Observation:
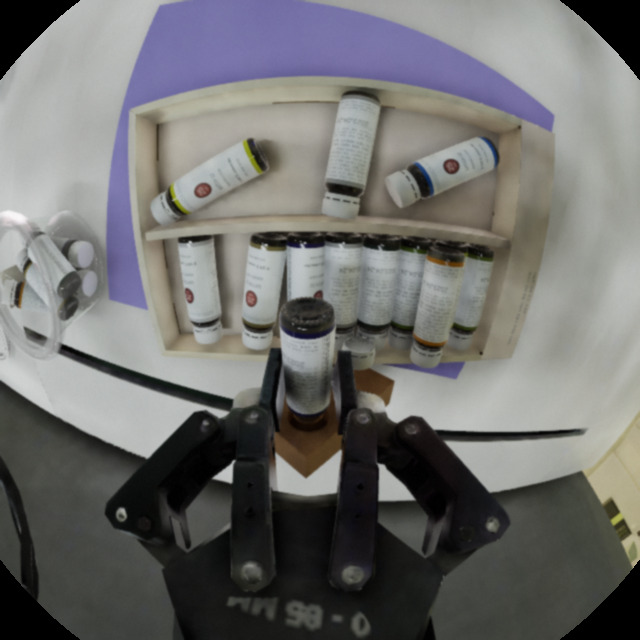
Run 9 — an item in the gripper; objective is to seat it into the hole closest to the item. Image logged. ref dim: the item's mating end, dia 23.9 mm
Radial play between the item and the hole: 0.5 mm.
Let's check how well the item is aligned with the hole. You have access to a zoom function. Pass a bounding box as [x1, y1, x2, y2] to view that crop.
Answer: [190, 270, 430, 510]
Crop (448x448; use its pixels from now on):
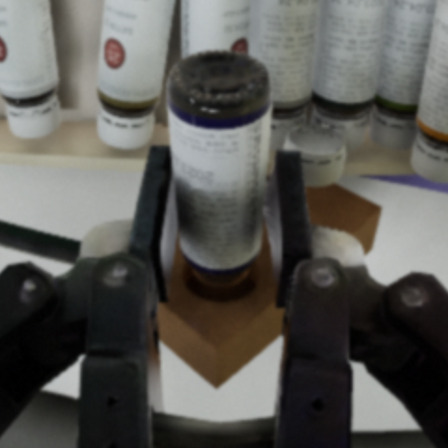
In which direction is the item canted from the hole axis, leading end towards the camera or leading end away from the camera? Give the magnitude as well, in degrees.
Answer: away, 8°
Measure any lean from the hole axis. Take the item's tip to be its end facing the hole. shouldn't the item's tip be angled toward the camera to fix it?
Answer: yes
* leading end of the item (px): (220, 264)
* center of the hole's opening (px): (221, 272)
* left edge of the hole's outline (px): (182, 272)
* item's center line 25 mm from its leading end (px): (220, 211)
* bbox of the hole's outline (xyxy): [182, 246, 259, 302]
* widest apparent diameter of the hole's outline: 78 px
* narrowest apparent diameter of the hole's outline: 56 px
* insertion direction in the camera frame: [-0.03, 0.89, 0.45]
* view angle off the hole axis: 43°
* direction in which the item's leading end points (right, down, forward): [-0.02, 0.82, 0.57]
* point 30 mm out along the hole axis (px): (221, 200)
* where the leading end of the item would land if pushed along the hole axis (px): (220, 274)
